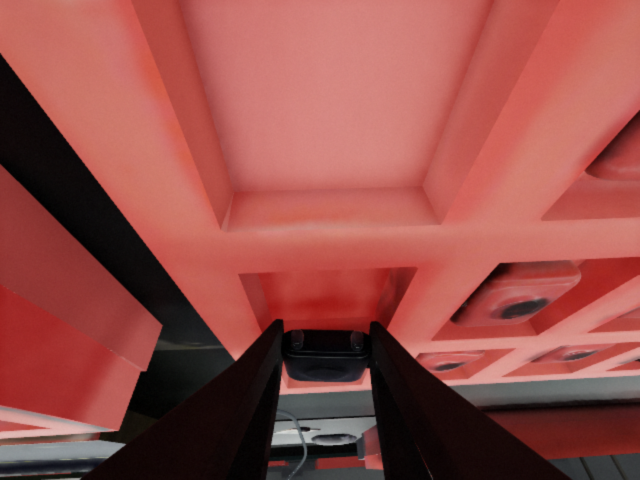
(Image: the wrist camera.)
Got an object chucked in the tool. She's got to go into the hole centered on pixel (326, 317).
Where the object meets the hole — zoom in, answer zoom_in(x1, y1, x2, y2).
zoom_in(170, 120, 530, 480)
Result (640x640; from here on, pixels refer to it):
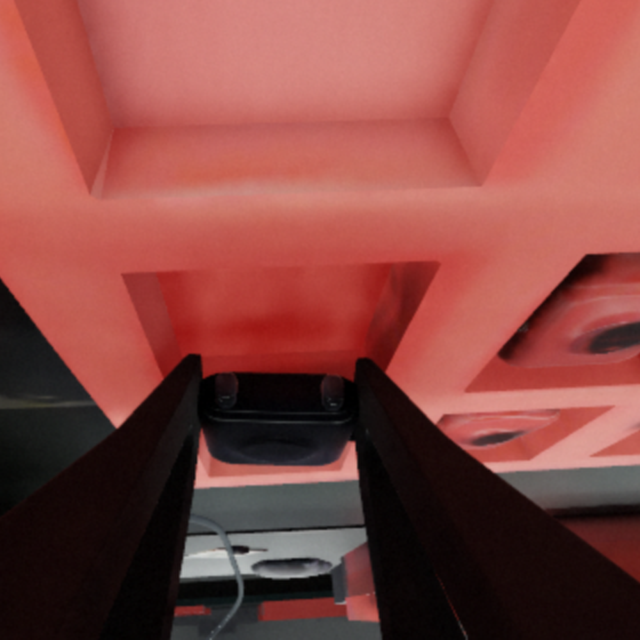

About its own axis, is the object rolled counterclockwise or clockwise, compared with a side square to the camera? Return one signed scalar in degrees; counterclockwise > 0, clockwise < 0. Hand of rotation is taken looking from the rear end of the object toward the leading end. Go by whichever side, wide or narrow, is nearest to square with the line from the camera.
-1

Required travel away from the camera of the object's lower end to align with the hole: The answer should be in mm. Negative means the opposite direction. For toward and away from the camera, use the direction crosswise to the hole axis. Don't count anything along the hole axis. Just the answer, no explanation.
-28

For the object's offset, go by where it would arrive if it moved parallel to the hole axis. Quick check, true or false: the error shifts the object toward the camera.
False

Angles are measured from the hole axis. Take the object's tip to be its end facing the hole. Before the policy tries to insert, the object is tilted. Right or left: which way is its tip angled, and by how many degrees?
Right, 4 degrees

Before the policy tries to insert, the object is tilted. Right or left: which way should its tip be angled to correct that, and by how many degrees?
Left, 4 degrees
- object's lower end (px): (276, 405)
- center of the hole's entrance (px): (277, 350)
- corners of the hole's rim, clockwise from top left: (117, 270), (443, 258), (373, 398), (174, 407)
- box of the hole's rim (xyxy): [117, 258, 443, 407]
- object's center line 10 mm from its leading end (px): (276, 450)
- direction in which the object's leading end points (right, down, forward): [0.02, -0.76, 0.65]
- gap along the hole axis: 1 mm
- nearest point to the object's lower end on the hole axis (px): (278, 357)
